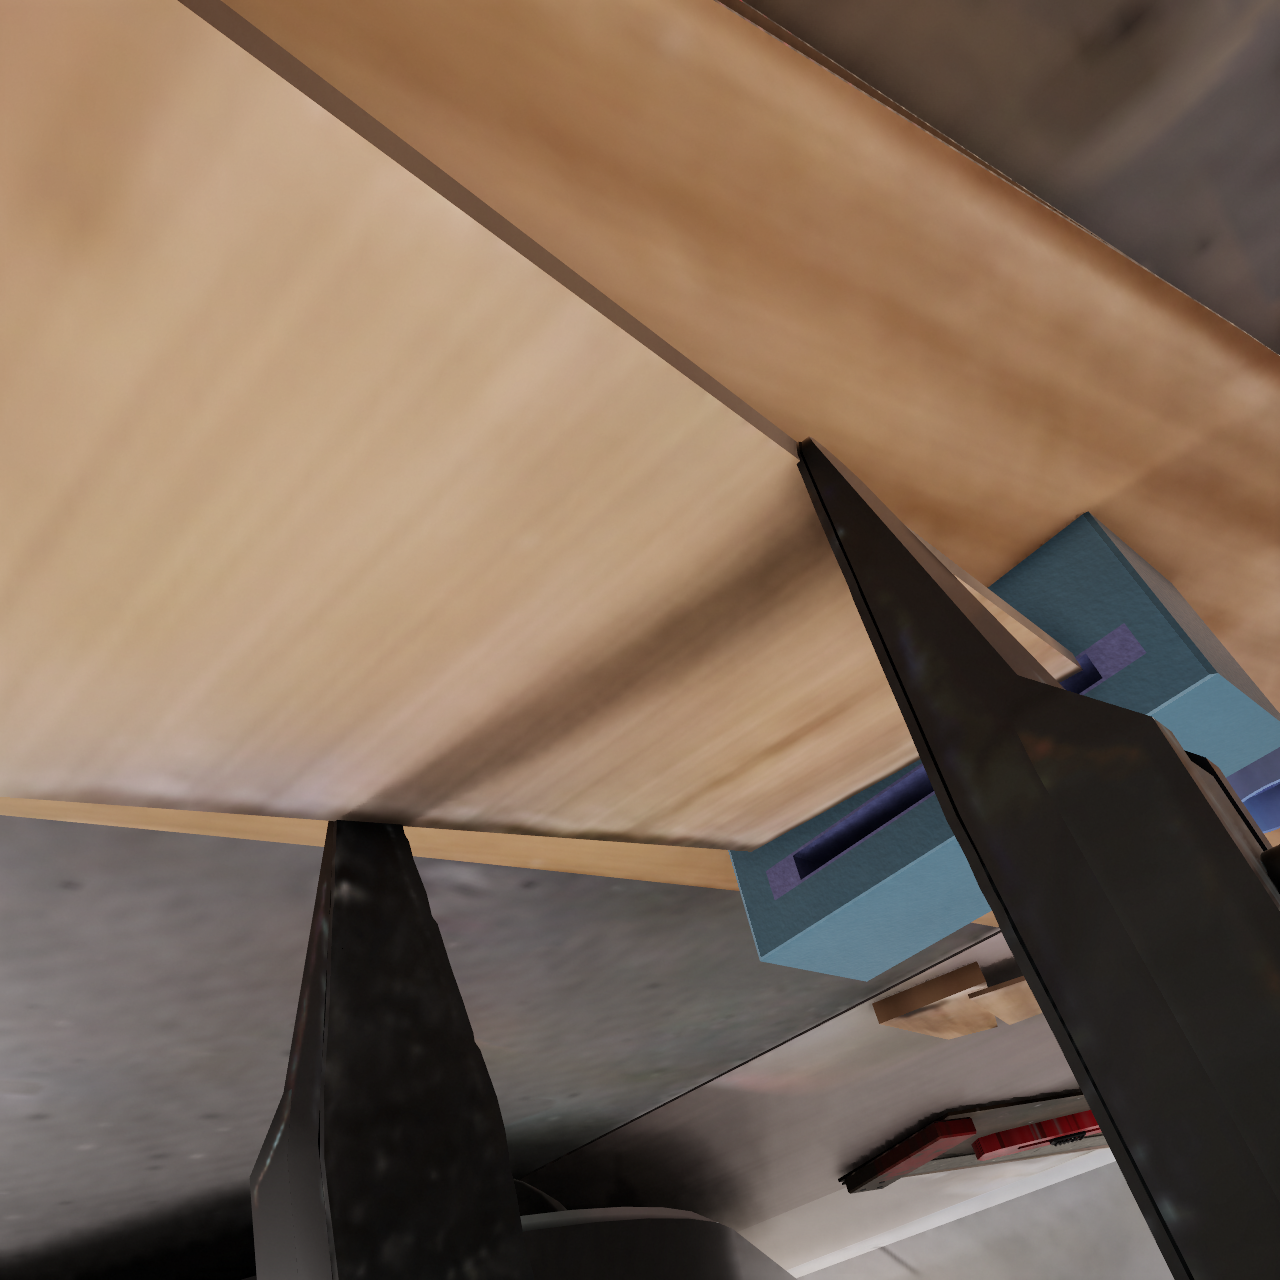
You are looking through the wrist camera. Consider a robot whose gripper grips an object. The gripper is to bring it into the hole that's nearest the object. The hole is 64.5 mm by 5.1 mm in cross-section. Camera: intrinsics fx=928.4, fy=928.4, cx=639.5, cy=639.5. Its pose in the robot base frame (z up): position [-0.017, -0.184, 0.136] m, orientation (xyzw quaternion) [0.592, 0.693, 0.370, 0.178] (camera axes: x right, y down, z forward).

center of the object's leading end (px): [898, 760]
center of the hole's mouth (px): [930, 776]
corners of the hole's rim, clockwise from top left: [792, 855], [1085, 653], [1102, 677], [800, 879]
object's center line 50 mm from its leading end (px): [732, 712]
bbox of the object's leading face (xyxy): [746, 653, 1083, 851]
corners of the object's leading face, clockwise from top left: [746, 836], [1072, 653], [1083, 669], [752, 851]
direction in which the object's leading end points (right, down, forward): [0.61, 0.22, 0.76]
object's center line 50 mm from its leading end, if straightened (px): [673, 664]
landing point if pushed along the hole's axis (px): [942, 779]
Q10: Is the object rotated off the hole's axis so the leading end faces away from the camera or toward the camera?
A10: away
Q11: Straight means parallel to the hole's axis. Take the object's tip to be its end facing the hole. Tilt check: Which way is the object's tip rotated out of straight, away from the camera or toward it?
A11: The tip is rotated 14° away from the camera.
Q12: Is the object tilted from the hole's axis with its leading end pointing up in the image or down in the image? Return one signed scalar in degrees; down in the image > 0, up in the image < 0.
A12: -3
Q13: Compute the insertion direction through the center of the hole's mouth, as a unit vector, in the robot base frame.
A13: [0.44, 0.90, 0.00]
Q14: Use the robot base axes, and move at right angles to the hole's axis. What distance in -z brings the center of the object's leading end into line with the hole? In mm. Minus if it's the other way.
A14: 1.7
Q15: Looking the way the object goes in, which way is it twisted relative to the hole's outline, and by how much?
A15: Clockwise, 3°
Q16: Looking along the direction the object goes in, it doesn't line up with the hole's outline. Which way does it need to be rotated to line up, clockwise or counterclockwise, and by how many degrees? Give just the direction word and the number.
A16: counterclockwise 3
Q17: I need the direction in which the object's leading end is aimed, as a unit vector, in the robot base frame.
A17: [0.52, 0.82, -0.23]
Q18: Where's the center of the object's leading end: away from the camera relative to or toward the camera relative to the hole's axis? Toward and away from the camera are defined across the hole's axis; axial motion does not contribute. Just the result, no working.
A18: toward
